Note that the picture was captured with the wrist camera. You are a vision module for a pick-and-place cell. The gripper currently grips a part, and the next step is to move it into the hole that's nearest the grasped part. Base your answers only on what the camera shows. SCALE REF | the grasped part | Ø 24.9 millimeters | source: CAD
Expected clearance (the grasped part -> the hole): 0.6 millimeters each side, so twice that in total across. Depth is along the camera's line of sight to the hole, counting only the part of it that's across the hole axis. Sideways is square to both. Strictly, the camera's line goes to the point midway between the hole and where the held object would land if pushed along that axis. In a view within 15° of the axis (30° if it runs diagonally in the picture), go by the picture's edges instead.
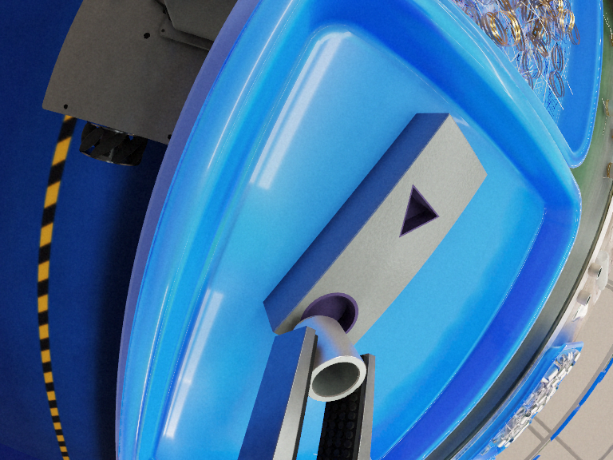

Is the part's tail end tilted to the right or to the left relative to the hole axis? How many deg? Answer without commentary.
left, 1°
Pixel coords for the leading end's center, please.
(313, 334)
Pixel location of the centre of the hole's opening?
(330, 319)
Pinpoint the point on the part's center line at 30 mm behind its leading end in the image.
(335, 378)
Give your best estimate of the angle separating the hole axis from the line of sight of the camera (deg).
42°
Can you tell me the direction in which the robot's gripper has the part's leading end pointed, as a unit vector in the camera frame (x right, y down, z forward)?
[-0.25, -0.29, 0.92]
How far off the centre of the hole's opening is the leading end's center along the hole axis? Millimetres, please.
4 mm
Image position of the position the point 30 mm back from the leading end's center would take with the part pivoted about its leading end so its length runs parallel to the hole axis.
(338, 379)
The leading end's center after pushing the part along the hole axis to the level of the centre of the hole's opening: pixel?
(311, 329)
